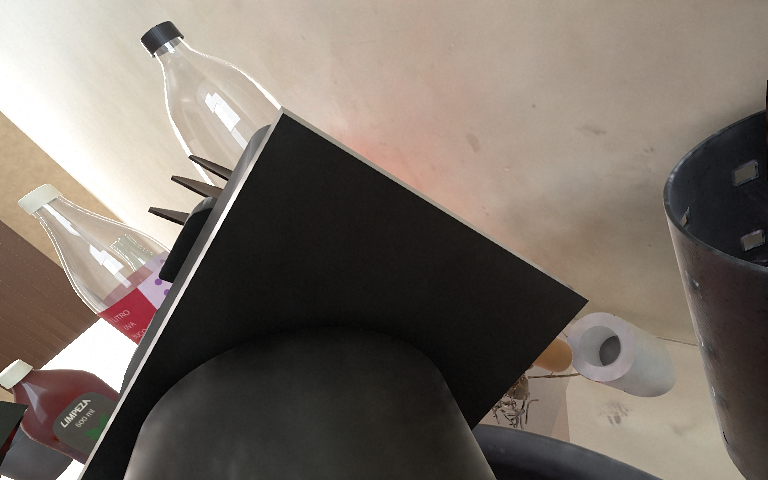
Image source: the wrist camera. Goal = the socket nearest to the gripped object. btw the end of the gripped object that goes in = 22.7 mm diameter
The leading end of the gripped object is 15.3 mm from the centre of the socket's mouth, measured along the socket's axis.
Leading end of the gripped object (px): (559, 356)
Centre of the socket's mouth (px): (598, 345)
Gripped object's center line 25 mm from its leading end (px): (535, 346)
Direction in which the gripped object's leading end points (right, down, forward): [0.80, 0.40, 0.45]
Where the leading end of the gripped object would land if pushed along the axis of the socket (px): (571, 361)

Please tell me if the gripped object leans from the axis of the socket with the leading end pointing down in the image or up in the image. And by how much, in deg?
2.4 deg down

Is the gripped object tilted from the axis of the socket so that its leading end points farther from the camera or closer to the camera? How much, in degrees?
2.4 deg closer

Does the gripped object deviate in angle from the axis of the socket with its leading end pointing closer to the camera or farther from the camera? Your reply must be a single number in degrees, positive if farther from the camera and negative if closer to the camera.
-2.4

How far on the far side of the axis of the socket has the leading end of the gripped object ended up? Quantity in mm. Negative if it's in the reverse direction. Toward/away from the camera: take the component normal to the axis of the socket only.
13.3

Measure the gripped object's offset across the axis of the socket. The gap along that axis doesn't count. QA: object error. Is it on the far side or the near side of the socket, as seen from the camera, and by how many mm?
Far side, 13.3 mm
